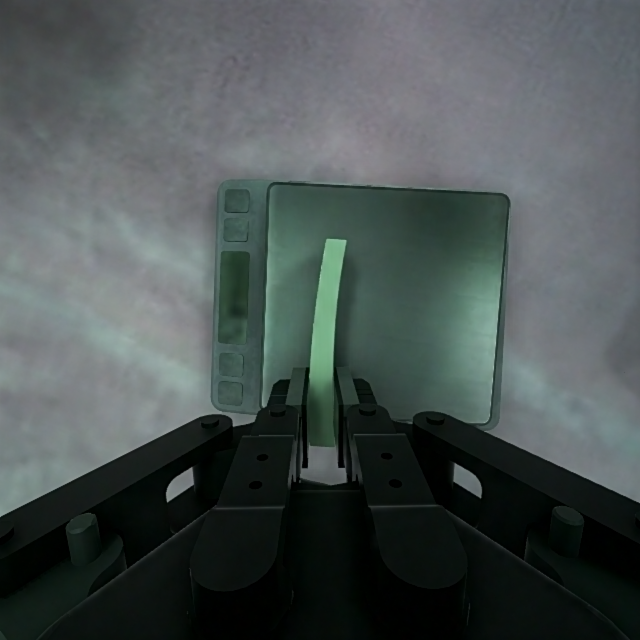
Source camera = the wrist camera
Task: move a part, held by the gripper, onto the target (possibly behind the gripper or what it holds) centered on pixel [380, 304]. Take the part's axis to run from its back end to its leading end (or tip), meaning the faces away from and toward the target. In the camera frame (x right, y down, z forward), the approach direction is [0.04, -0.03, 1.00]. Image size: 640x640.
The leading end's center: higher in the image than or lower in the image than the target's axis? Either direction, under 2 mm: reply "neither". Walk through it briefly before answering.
Leading end at (325, 338), target at (380, 304)
Gap along the axis ≈ 5.7 mm
Pushed straight on, it lands at (325, 337)
Its miss has a component of 32.5 px toward the bottom of the picture
Scale that way ≈ 2.36 px/mm
Offset = 32.5 / 2.36 = 13.8 mm
So: lower
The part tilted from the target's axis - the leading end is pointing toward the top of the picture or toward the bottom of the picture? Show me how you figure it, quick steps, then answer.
Leading end at (325, 338)
10 mm back along its center line: (325, 341)
If it were straight, that would be at (324, 340)
The difference has a component of 1.7 px toward the bottom of the picture
At about 2.6 px/mm, that's 1.7 / 2.6 = 0.7 mm
Its back end leans asin(0.7 / 10) = 4° that way, so its leading end points toward the top of the picture
So: up
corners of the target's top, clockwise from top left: (266, 179), (512, 191), (494, 430), (253, 413)
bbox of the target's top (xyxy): [253, 179, 512, 430]
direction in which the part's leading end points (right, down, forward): [-0.01, -0.09, 1.00]
